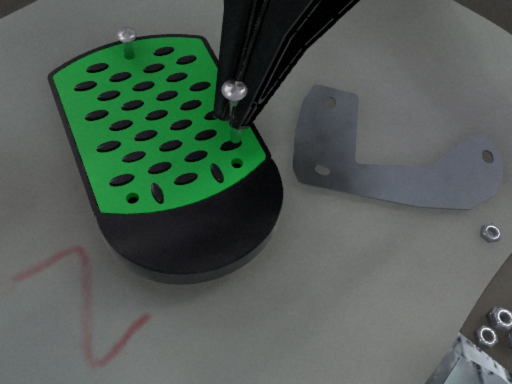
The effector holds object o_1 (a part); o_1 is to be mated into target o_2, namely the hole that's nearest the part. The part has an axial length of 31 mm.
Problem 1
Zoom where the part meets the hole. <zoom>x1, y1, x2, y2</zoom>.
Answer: <zoom>190, 70, 310, 190</zoom>
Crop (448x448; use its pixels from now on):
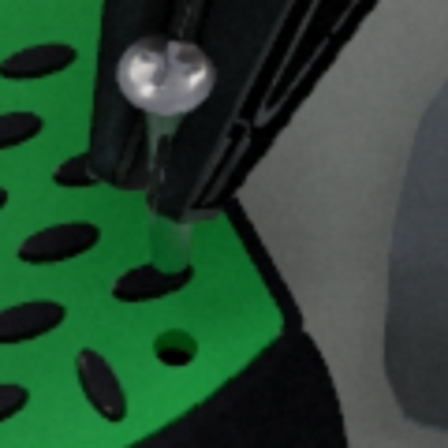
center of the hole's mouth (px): (175, 347)
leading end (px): (170, 256)
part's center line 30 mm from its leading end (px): (166, 69)
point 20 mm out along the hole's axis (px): (189, 219)
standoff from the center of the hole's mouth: 4.5 mm
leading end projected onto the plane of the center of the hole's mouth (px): (168, 284)
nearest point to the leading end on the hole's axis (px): (178, 320)

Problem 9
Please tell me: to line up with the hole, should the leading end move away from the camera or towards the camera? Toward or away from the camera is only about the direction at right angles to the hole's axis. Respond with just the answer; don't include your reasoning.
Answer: towards

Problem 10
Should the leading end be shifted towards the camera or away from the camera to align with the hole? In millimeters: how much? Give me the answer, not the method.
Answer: towards, 7.4 mm

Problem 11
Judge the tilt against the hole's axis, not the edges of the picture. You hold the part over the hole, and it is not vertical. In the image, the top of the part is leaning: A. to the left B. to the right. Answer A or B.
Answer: A

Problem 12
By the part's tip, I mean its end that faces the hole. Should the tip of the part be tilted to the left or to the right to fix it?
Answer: The tip should be tilted to the left.

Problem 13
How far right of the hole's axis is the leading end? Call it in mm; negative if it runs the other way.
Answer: -1.4

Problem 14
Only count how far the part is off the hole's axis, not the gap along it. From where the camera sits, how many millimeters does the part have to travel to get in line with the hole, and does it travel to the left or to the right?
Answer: 1.4 mm, to the right

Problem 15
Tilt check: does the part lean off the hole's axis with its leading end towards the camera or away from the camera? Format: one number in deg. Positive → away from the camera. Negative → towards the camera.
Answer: 7

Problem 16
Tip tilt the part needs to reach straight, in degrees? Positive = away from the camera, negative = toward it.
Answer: -7°
